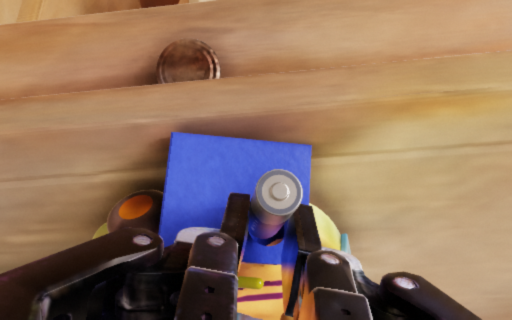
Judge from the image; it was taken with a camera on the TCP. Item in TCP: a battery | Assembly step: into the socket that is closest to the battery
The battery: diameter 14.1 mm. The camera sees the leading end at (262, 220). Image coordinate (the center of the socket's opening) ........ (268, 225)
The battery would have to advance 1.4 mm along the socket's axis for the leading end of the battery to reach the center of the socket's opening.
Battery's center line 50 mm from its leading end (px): (279, 191)
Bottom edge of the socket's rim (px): (268, 246)
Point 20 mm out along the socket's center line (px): (274, 216)
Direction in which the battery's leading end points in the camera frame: [-0.08, 0.29, 0.95]
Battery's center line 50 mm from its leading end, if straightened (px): (279, 192)
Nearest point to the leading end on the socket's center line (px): (268, 224)
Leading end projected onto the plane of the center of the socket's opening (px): (262, 221)
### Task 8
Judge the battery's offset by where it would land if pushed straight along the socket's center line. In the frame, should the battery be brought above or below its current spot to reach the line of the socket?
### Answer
Below
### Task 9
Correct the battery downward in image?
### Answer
Yes
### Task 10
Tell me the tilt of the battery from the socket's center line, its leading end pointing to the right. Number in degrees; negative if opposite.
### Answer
0
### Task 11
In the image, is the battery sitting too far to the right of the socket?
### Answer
No
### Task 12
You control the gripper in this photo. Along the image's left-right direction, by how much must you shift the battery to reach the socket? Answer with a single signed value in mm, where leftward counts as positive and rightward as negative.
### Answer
-2.2 mm
